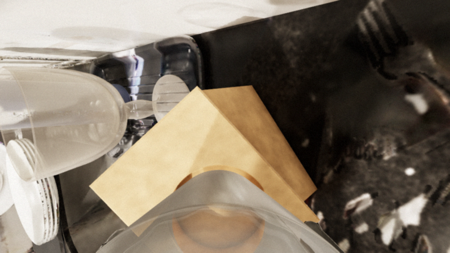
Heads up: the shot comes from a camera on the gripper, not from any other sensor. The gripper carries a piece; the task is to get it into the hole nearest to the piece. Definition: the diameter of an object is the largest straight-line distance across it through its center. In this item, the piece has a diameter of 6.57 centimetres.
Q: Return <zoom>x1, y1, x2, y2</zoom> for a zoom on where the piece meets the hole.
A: <zoom>110, 33, 330, 253</zoom>
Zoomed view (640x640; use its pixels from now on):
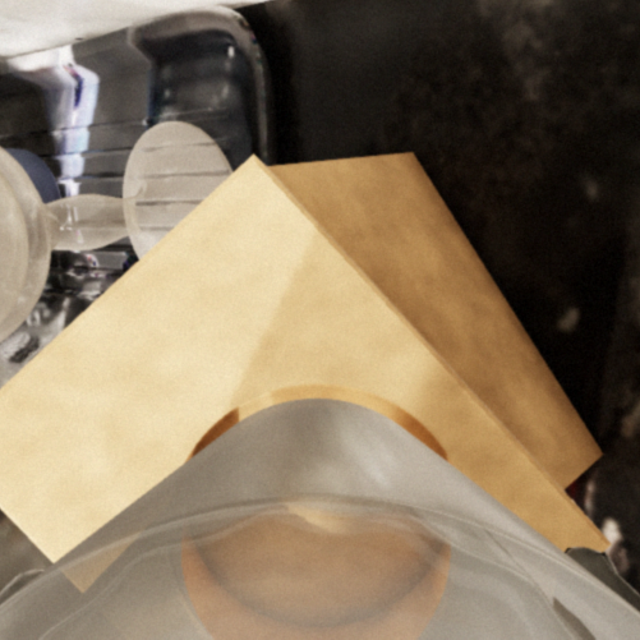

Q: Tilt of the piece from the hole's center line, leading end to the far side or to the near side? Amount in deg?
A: Far side, 11°

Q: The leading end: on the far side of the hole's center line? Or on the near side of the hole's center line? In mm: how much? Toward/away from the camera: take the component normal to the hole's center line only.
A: Near side, 0.1 mm

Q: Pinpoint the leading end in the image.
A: (316, 543)

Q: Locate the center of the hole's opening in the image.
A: (318, 533)

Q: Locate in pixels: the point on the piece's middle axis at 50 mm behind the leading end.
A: (316, 604)

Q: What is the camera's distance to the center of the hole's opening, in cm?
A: 19.9 cm

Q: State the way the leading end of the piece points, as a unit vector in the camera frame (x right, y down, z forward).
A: [-0.02, 0.13, 0.99]

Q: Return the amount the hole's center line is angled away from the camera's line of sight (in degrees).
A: 21°

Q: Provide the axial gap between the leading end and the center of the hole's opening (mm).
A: 6.1 mm

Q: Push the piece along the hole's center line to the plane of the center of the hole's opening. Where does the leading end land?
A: (316, 532)
